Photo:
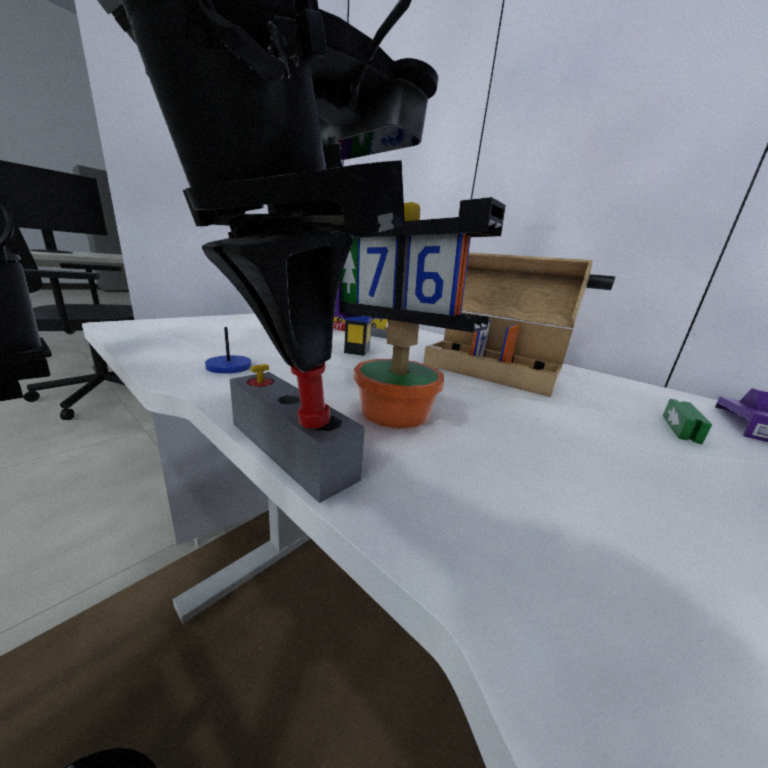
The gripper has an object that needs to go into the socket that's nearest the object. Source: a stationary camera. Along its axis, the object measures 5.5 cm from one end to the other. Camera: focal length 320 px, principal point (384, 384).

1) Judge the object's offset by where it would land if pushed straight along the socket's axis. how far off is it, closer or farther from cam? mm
closer, 4.1 mm

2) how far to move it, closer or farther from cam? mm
farther, 4.1 mm

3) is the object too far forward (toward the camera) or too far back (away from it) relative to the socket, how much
too far forward, 4.1 mm

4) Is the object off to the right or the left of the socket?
It's off to the left.

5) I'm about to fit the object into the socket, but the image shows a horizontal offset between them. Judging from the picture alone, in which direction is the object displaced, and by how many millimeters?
Left, 6.6 mm.

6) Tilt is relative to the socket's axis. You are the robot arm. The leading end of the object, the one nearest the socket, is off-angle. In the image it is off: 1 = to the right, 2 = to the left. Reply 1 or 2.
1

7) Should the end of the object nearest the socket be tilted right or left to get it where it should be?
left

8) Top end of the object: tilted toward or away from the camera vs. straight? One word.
toward

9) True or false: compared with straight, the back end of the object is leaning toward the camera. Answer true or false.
true
